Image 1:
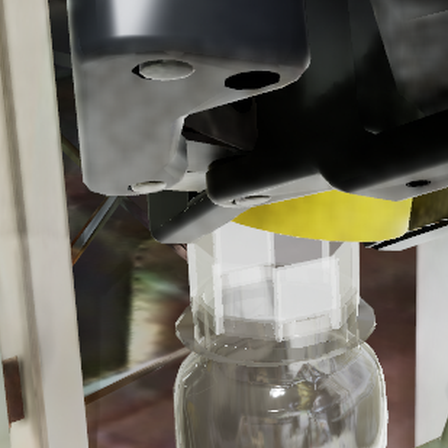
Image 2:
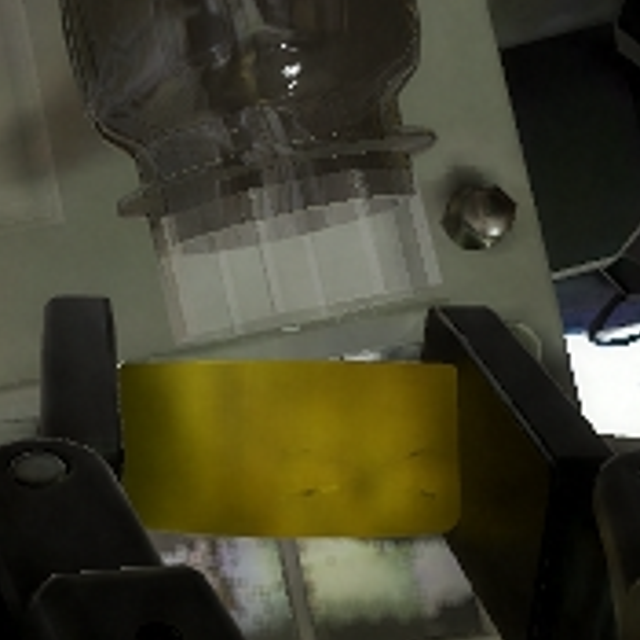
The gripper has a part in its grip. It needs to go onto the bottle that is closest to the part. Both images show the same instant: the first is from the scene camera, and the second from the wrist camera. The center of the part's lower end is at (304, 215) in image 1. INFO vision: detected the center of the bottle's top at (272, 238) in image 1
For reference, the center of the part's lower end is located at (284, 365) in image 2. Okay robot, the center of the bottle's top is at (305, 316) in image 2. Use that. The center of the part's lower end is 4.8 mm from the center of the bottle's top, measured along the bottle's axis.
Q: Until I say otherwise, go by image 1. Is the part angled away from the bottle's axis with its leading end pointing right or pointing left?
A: Left
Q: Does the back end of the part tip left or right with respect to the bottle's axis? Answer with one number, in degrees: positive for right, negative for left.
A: +9
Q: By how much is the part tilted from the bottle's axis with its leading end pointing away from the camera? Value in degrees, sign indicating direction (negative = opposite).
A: -6
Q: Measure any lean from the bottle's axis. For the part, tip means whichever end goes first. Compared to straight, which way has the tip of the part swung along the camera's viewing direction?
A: Toward the camera
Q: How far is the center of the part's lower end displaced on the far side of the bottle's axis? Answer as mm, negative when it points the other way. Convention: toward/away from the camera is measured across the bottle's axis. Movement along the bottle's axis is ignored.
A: -2.1
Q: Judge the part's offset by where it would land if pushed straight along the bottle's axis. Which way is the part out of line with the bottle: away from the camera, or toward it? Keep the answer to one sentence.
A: It is out of line toward the camera.
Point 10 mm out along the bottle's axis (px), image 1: (270, 182)
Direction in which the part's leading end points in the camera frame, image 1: [-0.12, 0.96, 0.25]
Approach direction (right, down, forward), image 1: [0.05, 0.93, 0.35]
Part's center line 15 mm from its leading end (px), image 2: (286, 514)
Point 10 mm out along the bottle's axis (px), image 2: (325, 409)
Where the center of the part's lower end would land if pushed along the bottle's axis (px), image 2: (274, 320)
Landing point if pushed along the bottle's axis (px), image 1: (305, 242)
